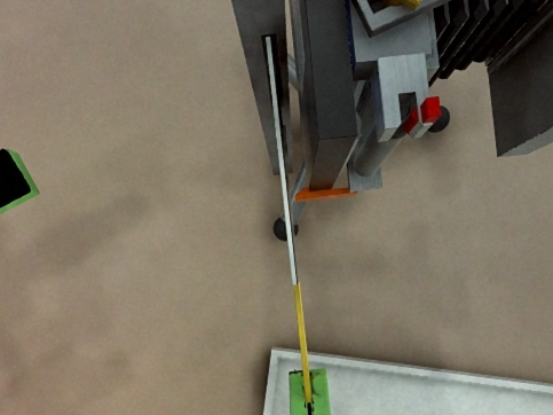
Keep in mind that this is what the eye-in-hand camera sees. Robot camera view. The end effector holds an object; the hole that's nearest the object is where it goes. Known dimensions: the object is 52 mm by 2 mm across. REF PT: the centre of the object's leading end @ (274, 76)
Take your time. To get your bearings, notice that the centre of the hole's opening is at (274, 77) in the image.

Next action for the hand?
Move the object 2 mm further from the camera. Then slide it straight in.
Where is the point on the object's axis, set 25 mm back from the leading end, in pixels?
(280, 134)
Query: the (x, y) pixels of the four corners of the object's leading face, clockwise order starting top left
(265, 36), (271, 35), (280, 104), (276, 105)
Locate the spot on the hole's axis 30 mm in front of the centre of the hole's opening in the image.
(281, 146)
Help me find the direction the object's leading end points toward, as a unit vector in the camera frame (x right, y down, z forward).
[-0.11, -0.99, 0.02]
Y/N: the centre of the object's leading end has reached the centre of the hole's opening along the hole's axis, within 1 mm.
Yes
